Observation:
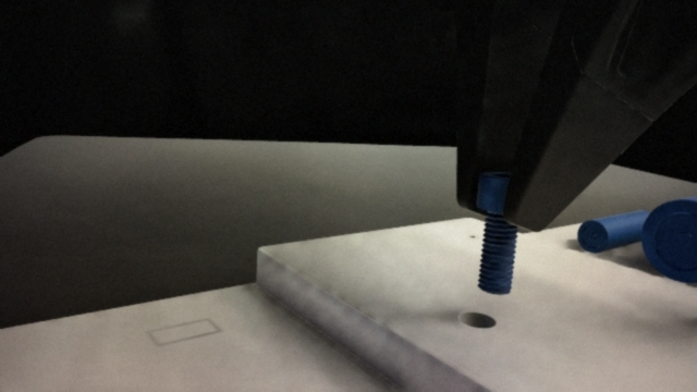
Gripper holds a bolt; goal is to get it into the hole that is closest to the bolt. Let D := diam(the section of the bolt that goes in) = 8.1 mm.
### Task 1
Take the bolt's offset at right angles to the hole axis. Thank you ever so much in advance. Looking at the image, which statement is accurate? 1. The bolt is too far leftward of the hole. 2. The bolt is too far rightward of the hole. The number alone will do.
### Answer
2
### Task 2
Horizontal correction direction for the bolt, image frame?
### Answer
left
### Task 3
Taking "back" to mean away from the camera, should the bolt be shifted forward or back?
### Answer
forward
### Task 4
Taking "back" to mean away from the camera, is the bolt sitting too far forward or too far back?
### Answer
too far back
